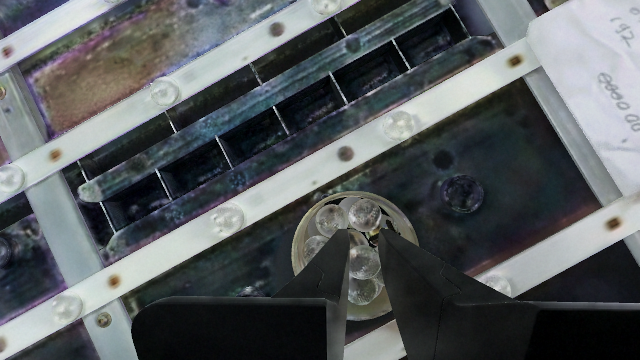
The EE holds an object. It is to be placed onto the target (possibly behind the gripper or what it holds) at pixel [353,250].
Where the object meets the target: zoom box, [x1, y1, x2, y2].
[330, 200, 430, 300]
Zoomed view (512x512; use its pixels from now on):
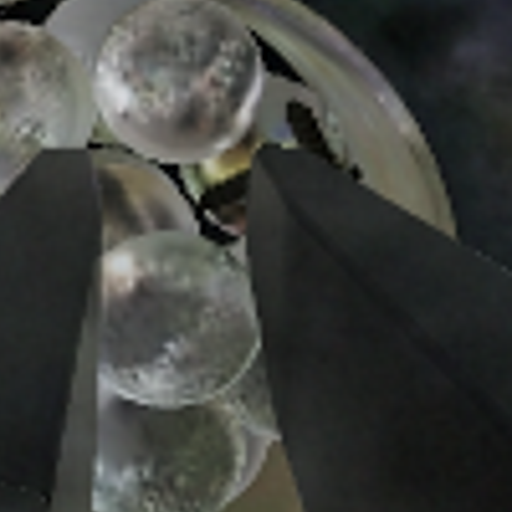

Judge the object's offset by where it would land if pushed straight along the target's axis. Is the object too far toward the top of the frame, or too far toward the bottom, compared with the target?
Too far toward the bottom

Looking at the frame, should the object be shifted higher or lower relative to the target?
Higher

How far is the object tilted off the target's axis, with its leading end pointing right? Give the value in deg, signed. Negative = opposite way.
0
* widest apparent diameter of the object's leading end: 189 px
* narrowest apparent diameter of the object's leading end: 165 px

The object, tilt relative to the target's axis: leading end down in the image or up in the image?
up

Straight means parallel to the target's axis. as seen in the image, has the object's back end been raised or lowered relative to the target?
it's been lowered.
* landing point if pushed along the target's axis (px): (155, 289)
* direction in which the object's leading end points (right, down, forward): [0.04, -0.26, 0.96]

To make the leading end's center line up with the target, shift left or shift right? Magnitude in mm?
3.2 mm left

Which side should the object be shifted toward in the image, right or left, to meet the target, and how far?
Left, 3.2 mm

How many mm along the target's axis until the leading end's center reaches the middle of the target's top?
Can't tell exactly from nearly end-on: roughly 0 to 11 mm. A look from the side would settle it.
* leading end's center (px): (166, 313)
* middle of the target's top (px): (119, 258)
